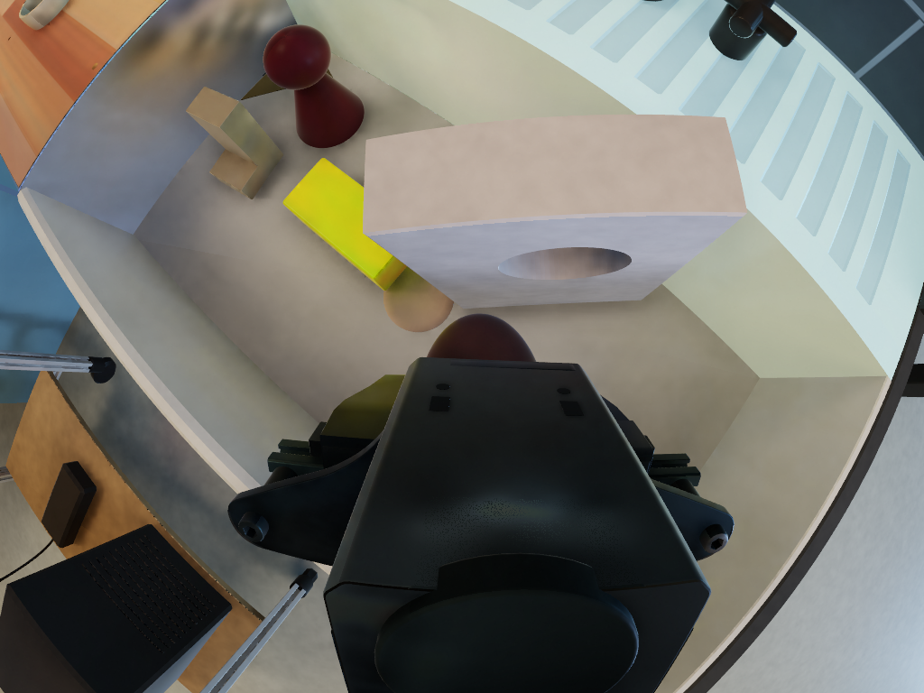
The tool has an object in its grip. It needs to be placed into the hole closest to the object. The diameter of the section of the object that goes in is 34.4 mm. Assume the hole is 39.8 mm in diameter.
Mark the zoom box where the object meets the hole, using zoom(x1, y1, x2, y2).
zoom(280, 80, 720, 520)
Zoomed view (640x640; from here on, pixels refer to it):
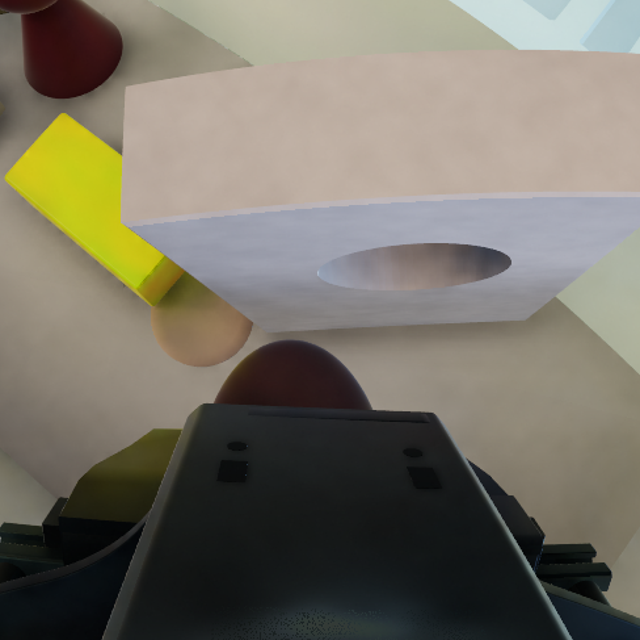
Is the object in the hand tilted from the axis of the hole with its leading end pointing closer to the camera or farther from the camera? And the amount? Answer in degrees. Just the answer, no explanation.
farther, 14.9°
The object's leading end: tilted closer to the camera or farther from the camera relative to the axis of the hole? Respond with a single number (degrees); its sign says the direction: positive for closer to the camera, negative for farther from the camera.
-14.9
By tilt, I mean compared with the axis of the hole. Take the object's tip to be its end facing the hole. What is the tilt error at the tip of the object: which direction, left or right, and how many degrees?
Left, 1.6°
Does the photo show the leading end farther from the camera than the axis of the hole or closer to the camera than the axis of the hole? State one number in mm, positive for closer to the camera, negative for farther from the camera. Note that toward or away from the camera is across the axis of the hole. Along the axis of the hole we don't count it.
-7.0
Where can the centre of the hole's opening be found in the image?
[414, 270]
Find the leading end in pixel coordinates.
[288, 344]
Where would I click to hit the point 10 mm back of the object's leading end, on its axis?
[289, 388]
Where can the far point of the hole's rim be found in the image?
[407, 290]
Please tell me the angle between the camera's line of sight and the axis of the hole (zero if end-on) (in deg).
76.6°
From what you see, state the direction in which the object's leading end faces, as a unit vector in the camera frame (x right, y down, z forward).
[-0.02, -0.95, 0.32]
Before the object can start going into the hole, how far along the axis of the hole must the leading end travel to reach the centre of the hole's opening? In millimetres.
13.2 mm
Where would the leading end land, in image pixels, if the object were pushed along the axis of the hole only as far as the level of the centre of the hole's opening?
[285, 283]
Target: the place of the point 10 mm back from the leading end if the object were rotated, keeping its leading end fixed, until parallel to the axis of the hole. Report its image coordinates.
[289, 391]
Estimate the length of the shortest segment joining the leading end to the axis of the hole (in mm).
28.1 mm
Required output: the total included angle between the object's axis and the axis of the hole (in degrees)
14.9°
